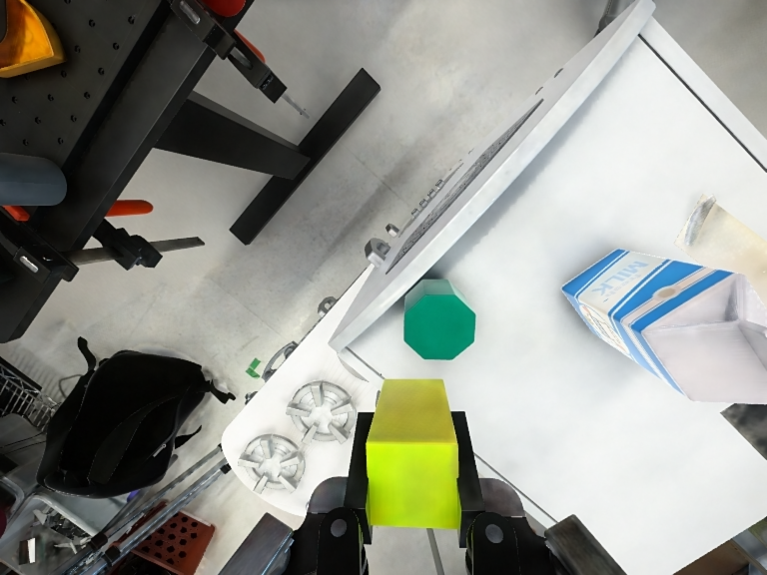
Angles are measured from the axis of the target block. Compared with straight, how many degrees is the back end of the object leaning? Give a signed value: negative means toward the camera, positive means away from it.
-9°
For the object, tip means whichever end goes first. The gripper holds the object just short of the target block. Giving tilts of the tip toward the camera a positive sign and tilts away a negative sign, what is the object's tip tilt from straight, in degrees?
-9°
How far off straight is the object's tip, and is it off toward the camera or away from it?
9°, away from the camera
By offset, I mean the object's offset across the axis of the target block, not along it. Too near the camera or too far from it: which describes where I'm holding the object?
Too far from it.
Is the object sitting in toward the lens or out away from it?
out
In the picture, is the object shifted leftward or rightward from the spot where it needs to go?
It's shifted leftward.
